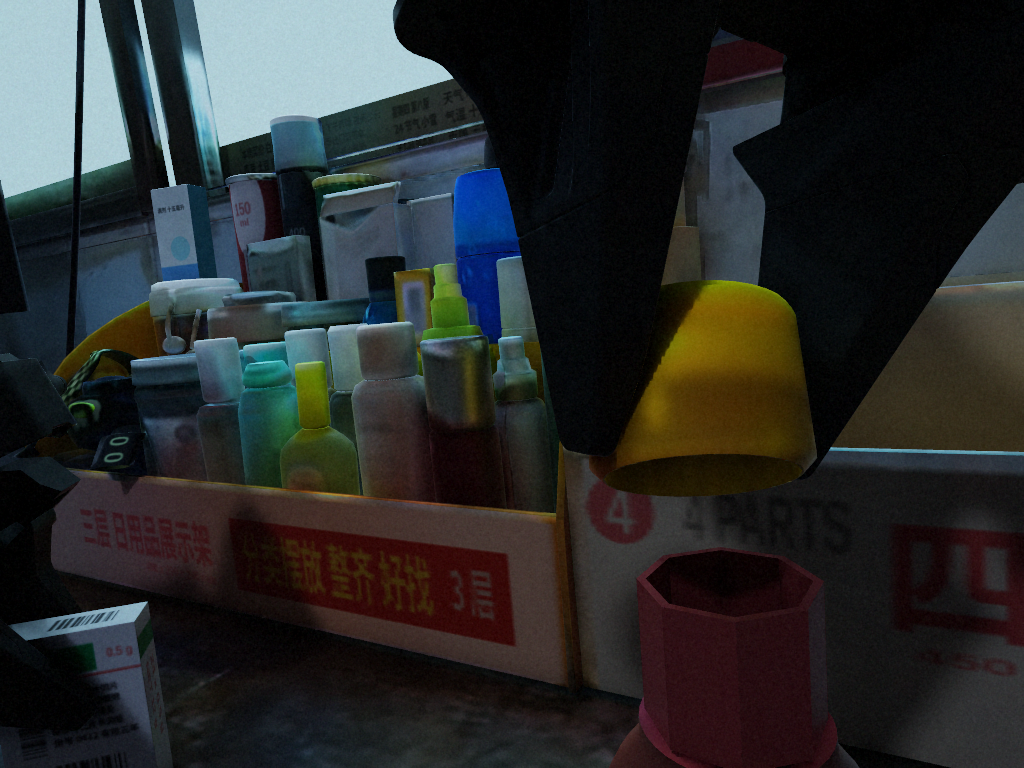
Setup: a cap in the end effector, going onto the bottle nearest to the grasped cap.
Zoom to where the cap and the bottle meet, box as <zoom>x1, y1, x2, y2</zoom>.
<zoom>420, 210, 870, 660</zoom>
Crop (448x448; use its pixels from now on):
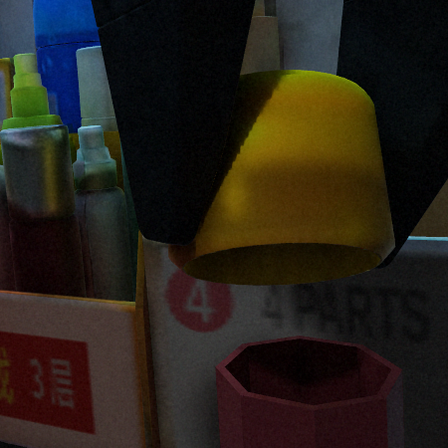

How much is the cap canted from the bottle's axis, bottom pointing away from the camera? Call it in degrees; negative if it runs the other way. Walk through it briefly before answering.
If it were straight, the cap would be seen about 75° from end-on
It's seen about 102° from end-on
Its back end leans 102 - 75 = 27° away from the camera, so its bottom points toward the camera
Answer: -27

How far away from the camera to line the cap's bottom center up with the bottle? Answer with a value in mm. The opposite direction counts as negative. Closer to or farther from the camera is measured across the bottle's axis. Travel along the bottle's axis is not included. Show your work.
Bottom at [278, 266], bottle at [305, 368]
Gap along the axis ≈ 17.7 mm
Pushed straight on, it lands at [284, 374]
Its miss has a component of 7.5 px toward the camera
Scale that way ≈ 2.6 px/mm
Offset = 7.5 / 2.6 = 2.9 mm
Answer: 2.9
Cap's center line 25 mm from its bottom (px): [265, 121]
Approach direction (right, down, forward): [0.08, 0.99, 0.11]
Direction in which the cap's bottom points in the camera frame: [-0.01, 0.94, -0.35]
